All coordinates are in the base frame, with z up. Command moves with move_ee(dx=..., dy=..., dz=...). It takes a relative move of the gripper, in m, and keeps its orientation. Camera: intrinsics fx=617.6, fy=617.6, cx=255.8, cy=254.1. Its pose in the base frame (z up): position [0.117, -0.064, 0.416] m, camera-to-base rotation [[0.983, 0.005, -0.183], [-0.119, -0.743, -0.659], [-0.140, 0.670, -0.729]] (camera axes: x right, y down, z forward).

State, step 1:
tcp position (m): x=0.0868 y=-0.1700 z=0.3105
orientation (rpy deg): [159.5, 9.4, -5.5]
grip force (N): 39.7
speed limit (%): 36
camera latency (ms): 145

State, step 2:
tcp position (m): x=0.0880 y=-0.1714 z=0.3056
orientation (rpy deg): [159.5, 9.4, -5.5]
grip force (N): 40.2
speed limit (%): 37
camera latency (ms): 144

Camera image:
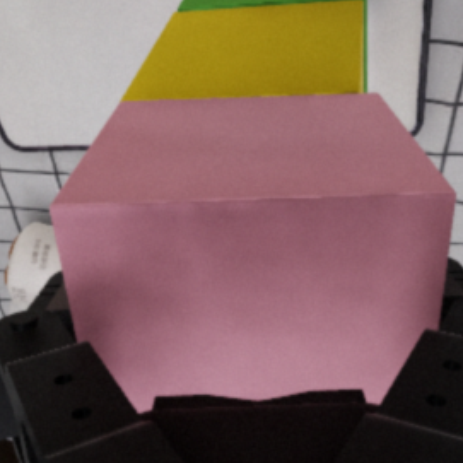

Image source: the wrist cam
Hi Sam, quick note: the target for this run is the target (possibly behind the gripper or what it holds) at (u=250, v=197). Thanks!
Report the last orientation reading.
[159.5, 9.4, -5.5]
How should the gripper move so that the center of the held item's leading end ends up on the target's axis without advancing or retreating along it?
move_ee(dx=-0.0041, dy=-0.0054, dz=0.0000)
